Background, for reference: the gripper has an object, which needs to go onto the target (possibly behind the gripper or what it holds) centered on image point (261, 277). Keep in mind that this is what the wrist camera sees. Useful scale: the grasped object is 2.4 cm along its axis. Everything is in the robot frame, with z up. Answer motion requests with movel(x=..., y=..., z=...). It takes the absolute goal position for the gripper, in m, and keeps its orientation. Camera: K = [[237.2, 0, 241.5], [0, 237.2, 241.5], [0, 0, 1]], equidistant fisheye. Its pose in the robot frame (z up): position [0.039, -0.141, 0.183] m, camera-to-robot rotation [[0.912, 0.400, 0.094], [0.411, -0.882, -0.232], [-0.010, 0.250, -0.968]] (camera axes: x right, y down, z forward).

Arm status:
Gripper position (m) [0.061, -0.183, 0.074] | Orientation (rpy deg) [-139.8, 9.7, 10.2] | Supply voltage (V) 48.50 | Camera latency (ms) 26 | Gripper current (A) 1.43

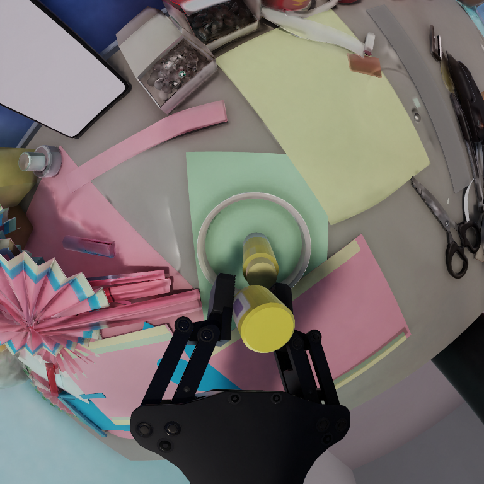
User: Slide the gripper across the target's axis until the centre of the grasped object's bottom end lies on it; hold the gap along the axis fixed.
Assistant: movel(x=0.063, y=-0.176, z=0.074)

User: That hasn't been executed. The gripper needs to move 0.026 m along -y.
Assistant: movel(x=0.061, y=-0.209, z=0.074)
